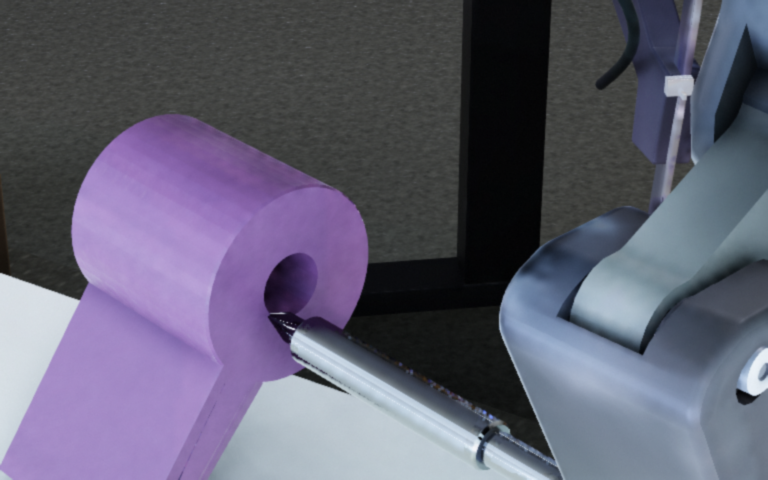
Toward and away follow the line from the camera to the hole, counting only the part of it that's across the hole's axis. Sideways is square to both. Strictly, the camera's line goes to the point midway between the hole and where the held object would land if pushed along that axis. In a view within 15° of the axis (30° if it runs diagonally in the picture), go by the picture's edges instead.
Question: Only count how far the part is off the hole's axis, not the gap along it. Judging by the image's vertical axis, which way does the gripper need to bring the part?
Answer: Up

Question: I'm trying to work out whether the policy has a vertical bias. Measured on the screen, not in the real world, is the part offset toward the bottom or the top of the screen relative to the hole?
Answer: Bottom

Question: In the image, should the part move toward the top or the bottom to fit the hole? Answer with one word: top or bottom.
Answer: top

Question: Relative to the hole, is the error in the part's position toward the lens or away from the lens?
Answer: Toward the lens

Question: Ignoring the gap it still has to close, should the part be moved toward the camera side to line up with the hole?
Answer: No

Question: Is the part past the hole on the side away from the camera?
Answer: No
